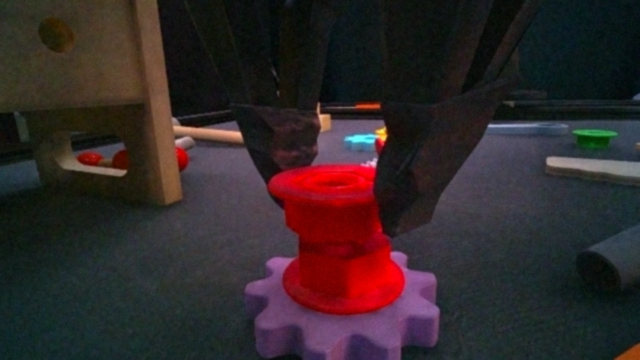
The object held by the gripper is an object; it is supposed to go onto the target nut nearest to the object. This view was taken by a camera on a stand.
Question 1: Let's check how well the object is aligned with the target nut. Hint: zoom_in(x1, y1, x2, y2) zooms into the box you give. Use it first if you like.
zoom_in(220, 120, 400, 300)
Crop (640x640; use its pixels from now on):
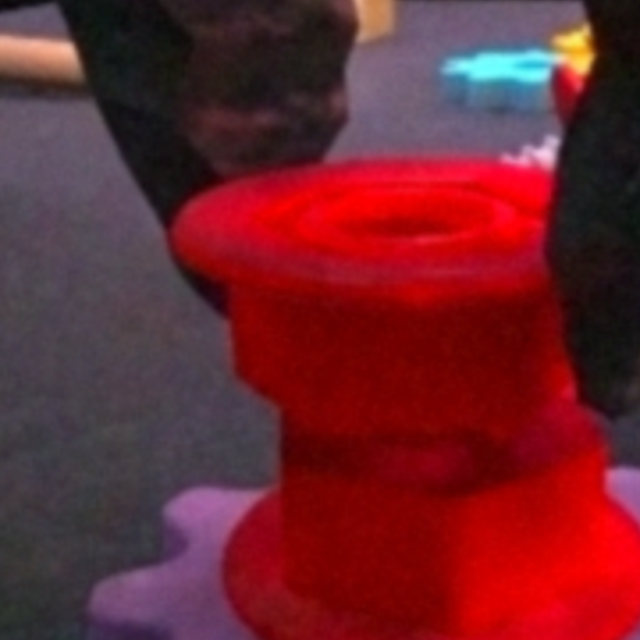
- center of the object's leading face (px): (410, 367)
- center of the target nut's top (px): (437, 414)
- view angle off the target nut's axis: 66 deg
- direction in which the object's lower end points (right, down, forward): [0.02, 0.97, 0.25]
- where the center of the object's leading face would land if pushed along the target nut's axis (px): (410, 421)
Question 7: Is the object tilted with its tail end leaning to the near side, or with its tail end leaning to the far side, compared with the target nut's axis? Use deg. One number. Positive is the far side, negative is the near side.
0
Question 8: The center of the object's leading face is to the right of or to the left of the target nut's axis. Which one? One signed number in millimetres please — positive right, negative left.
-2
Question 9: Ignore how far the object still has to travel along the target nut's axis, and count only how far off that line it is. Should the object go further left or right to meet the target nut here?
right
